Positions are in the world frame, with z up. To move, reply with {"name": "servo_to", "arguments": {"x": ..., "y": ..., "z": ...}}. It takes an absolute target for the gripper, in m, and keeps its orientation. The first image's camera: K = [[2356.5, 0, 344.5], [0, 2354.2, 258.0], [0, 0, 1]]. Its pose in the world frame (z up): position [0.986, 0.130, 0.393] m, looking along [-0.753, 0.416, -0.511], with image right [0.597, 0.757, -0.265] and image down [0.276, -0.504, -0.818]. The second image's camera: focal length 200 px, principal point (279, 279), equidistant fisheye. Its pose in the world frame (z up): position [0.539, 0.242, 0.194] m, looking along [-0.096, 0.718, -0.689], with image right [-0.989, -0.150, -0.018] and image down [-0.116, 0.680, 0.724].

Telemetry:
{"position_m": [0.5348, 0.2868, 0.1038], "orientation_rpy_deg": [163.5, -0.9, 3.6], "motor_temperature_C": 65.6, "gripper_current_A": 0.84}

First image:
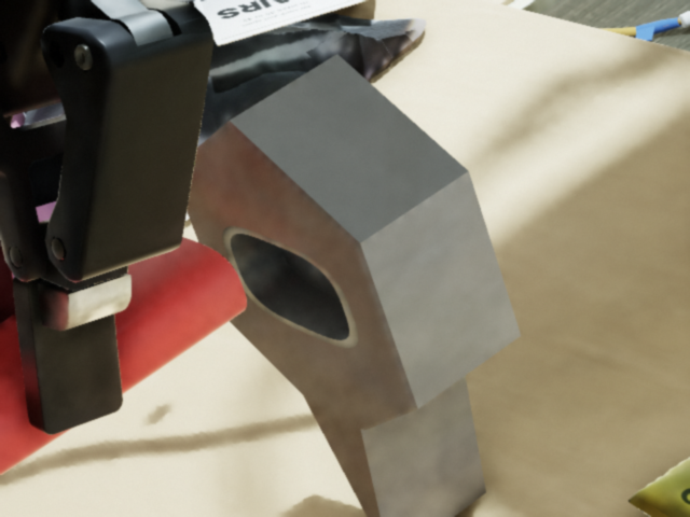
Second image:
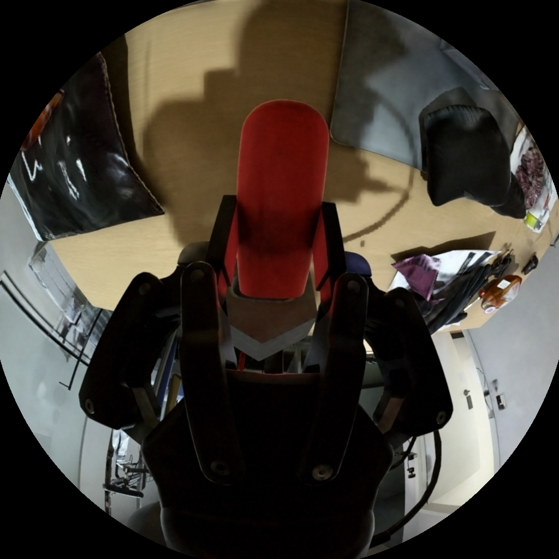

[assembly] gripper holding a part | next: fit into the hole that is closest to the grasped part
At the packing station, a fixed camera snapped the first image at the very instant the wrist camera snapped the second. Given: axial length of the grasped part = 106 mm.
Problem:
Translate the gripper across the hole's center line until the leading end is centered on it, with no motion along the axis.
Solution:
{"name": "servo_to", "arguments": {"x": 0.5398, "y": 0.2868, "z": 0.0871}}
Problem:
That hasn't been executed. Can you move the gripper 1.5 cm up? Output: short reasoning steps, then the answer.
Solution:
Now at [0.5348, 0.2868, 0.1038]
Move by [0.0000, 0.0000, 0.0150]
x: 0.5348 + 0.0000 = 0.5348
y: 0.2868 + 0.0000 = 0.2868
z: 0.1038 + 0.0150 = 0.1188
=> {"name": "servo_to", "arguments": {"x": 0.5348, "y": 0.2868, "z": 0.1188}}
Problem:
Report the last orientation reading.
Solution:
[163.5, -0.9, 3.6]
